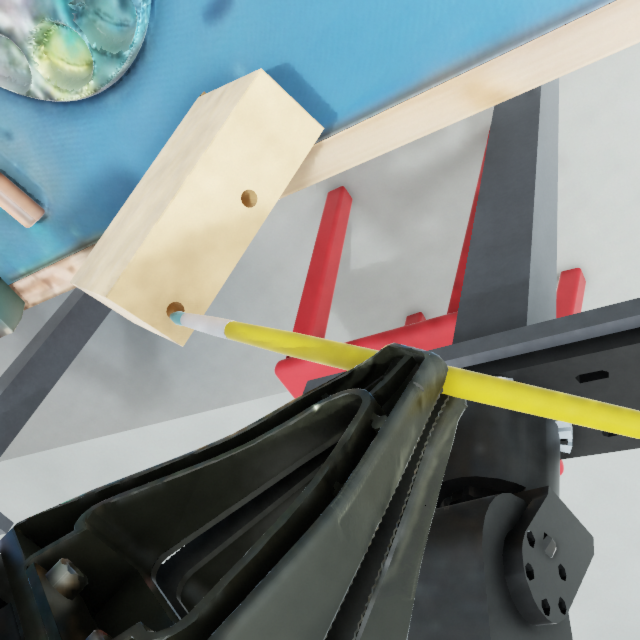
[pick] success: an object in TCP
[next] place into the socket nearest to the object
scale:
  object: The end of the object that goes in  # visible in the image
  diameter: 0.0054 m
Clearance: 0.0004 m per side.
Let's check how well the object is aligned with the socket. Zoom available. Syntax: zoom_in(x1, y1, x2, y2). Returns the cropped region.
zoom_in(120, 260, 220, 360)
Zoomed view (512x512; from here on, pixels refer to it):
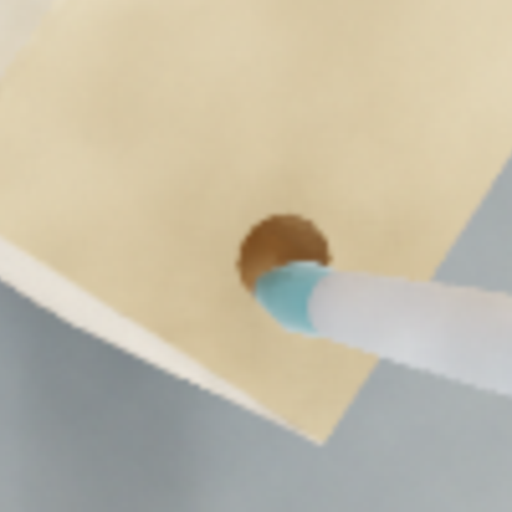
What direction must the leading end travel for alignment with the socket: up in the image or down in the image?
up
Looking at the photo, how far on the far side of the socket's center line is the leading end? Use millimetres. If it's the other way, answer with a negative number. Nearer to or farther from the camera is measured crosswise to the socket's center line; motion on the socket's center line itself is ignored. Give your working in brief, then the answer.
Leading end at (267,289), socket at (284,261)
Gap along the axis ≈ 3.1 mm
Pushed straight in, it lands at (253,283)
Its miss has a component of 21.6 px towards the camera
Scale that way ≈ 14.94 px/mm
Offset = 21.6 / 14.94 = 1.4 mm
Answer: -1.4
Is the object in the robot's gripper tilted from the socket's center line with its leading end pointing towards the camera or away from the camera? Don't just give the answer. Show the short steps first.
If it were straight, the object would be seen about 19° from end-on
It's seen about 22° from end-on
Its back end leans 22 - 19 = 3° away from the camera, so its leading end points towards the camera
Answer: towards
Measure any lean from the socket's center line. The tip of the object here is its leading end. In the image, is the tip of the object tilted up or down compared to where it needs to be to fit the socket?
down
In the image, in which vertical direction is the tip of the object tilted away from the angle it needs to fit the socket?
Down
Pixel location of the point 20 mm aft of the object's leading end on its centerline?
(395,318)
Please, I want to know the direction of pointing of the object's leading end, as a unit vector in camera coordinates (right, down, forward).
[-0.56, -0.09, 0.83]
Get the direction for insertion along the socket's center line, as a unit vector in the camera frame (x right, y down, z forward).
[-0.50, -0.12, 0.86]
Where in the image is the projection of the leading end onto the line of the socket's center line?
(299,266)
